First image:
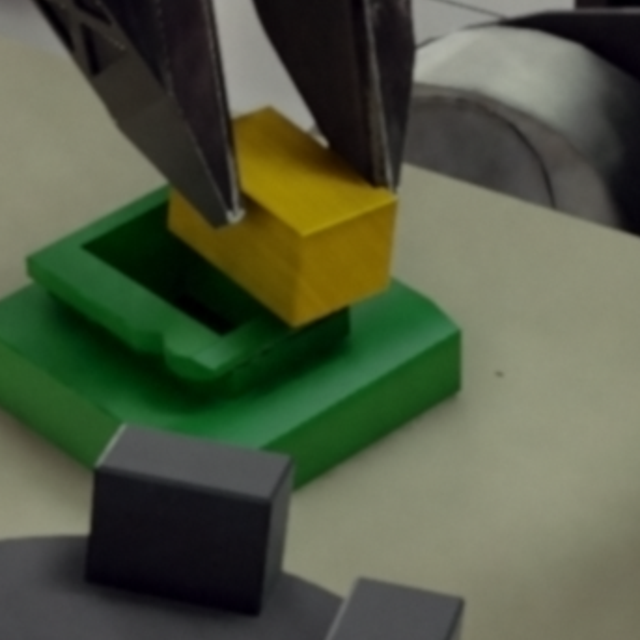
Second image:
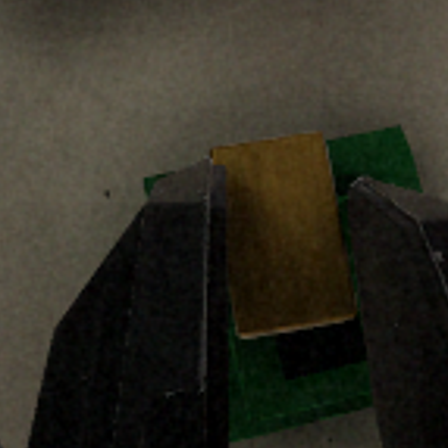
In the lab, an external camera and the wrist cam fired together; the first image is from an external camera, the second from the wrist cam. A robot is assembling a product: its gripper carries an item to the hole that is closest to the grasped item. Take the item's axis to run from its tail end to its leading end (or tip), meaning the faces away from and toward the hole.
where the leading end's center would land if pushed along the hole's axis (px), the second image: (274, 246)
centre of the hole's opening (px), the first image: (200, 262)
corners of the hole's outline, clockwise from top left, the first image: (76, 246), (181, 191), (326, 278), (221, 338)
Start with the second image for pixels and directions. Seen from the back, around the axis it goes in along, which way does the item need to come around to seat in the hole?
Counterclockwise
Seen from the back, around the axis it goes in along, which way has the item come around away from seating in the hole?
Clockwise
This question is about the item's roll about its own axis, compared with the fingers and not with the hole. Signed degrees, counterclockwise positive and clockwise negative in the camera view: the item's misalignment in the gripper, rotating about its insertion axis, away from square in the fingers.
9°
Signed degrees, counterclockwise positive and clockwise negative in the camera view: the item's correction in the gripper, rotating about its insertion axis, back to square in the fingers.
-9°
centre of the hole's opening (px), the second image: (322, 291)
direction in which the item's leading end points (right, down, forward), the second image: [-0.01, 0.32, 0.95]
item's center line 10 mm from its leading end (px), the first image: (283, 194)
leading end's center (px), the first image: (277, 260)
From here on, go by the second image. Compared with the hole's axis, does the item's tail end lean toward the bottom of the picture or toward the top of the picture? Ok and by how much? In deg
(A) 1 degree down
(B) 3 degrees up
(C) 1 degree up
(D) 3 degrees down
B
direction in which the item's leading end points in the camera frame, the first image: [-0.09, 0.82, 0.56]
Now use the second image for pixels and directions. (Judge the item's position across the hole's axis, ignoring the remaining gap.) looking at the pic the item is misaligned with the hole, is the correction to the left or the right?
to the right
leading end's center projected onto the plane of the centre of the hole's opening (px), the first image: (277, 271)
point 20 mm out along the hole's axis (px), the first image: (193, 130)
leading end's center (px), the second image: (276, 245)
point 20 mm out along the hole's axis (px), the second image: (356, 284)
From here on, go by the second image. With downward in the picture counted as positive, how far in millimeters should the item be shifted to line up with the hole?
+6.8 mm
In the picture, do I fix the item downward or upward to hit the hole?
Fix it downward in the picture.
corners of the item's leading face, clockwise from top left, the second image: (209, 170), (313, 154), (344, 321), (237, 340)
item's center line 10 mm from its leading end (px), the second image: (280, 235)
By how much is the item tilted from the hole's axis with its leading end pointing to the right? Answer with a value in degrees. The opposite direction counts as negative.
5
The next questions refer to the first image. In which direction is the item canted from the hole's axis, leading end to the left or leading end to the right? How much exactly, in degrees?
left, 6 degrees
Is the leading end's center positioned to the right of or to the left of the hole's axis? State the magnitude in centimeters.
right, 0.96 cm
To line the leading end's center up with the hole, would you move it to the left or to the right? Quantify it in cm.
left, 0.96 cm
